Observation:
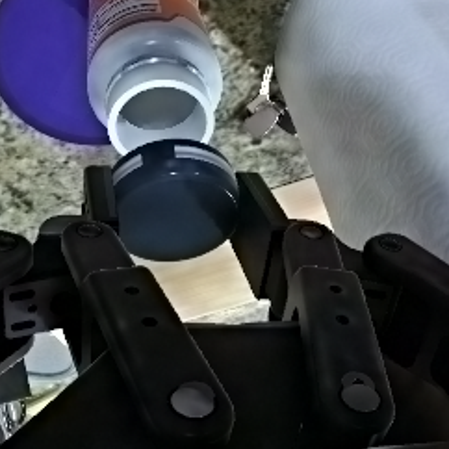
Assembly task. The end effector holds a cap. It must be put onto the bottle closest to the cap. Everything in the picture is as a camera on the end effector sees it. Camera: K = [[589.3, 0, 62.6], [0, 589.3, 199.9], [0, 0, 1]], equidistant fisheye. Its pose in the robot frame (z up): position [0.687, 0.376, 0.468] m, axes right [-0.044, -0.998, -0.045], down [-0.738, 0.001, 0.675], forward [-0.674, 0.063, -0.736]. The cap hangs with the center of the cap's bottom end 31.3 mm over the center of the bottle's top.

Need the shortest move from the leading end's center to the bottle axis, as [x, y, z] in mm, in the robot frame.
[0.0, 0.0, 0.0]
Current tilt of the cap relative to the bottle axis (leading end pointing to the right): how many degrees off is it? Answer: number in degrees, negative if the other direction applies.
-1
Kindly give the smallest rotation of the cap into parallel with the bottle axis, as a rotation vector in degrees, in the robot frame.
[-1, 4, 0]
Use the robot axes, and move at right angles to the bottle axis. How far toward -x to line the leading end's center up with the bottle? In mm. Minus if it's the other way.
0
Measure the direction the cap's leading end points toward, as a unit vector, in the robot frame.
[0.08, 0.02, -1.00]
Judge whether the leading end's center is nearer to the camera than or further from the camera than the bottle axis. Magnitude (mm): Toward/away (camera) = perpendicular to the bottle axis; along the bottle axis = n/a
0 mm
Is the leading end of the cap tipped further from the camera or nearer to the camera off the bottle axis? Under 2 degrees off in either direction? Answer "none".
Nearer
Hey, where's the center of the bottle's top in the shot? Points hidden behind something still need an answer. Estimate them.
(161, 125)
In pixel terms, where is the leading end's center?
(170, 187)
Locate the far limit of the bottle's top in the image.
(167, 167)
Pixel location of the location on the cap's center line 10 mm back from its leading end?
(173, 212)
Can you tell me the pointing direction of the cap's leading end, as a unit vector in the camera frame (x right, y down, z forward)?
[0.02, -0.73, 0.68]
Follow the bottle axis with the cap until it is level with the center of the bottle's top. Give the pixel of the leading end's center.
(161, 125)
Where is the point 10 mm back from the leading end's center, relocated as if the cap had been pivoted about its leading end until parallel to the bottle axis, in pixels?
(173, 210)
